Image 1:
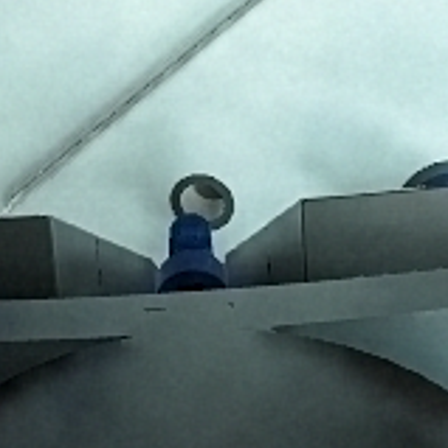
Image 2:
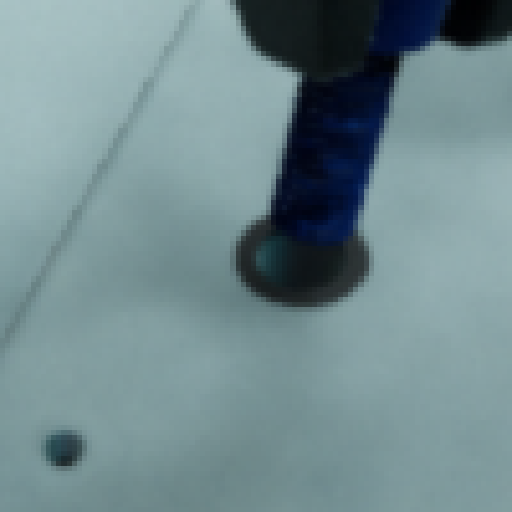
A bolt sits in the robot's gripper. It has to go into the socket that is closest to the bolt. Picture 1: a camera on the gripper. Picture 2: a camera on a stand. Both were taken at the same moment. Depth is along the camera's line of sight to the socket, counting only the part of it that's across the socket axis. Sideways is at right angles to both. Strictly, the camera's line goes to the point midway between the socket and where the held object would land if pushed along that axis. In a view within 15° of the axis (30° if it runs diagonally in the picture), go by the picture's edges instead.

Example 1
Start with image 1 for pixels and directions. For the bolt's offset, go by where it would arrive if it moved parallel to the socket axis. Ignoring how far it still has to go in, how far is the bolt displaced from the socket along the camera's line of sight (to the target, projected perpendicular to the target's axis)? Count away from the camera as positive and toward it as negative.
+2.8 mm

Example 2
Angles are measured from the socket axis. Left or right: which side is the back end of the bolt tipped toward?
Right

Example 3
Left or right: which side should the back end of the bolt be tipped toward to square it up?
Left

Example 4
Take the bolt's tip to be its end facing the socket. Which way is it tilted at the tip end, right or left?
left

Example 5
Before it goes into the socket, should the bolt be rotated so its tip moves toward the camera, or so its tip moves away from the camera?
It should be rotated so its tip moves toward the camera.
